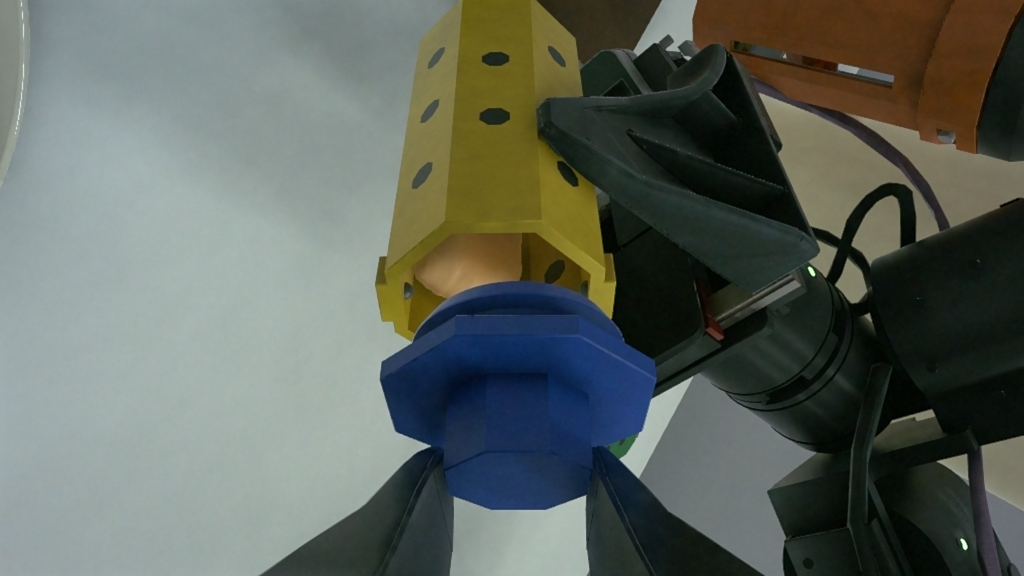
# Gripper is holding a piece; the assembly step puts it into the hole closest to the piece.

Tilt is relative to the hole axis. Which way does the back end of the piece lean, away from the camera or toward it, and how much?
Away from the camera, 8.2 degrees.
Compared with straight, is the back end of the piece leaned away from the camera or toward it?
Away from the camera
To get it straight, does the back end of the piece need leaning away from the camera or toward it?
Toward the camera
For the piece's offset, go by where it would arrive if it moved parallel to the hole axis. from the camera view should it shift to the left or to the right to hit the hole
to the left
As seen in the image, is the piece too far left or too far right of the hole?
Too far right
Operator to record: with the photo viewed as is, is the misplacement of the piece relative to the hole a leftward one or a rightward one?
Rightward
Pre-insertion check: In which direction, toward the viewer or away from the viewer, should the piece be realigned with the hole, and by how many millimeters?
Away from the viewer, 12.5 mm
